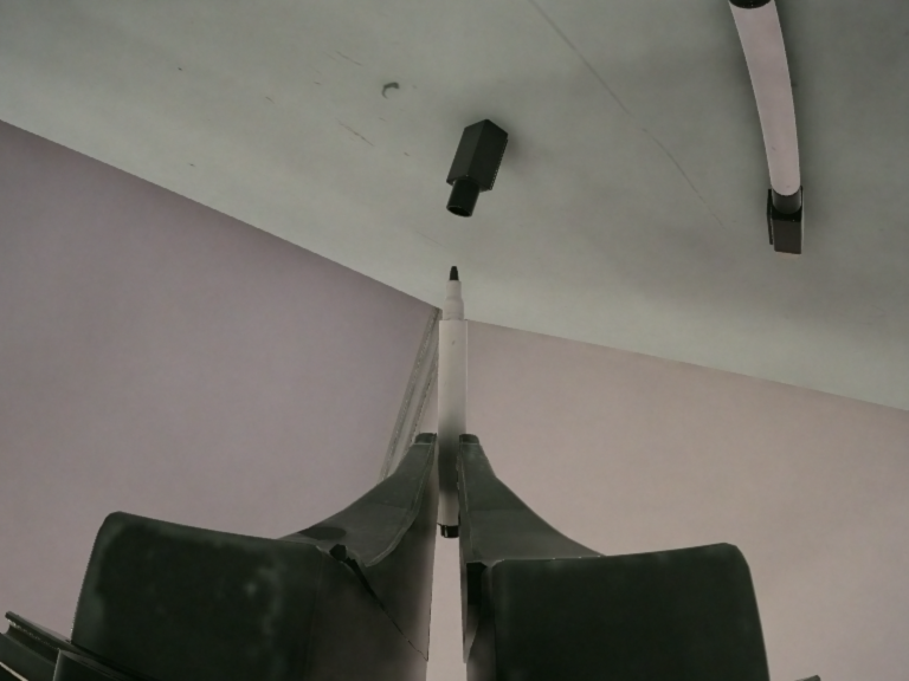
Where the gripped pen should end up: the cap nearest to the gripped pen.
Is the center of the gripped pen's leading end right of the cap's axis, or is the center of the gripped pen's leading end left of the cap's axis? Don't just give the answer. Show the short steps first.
Leading end at [454, 266], cap at [459, 211]
Gap along the axis ≈ 18.0 mm
Pushed straight in, it lands at [469, 216]
Its miss has a component of 11.9 px right
Scale that way ≈ 2.99 px/mm
Offset = 11.9 / 2.99 = 4.0 mm
Answer: right

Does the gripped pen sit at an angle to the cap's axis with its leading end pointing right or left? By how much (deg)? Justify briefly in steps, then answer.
Leading end at [454, 266]
50 mm back along its center line: [452, 420]
If it were straight, that would be at [408, 413]
The difference has a component of 43.5 px right
At about 3.12 px/mm, that's 43.5 / 3.12 = 13.9 mm
Its tail end leans asin(13.9 / 50) = 16° that way, so its leading end points left
Answer: left, 16°
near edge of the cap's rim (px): [460, 207]
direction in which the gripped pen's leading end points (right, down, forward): [0.01, -1.00, 0.08]
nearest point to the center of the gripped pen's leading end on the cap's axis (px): [442, 261]
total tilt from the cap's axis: 16°
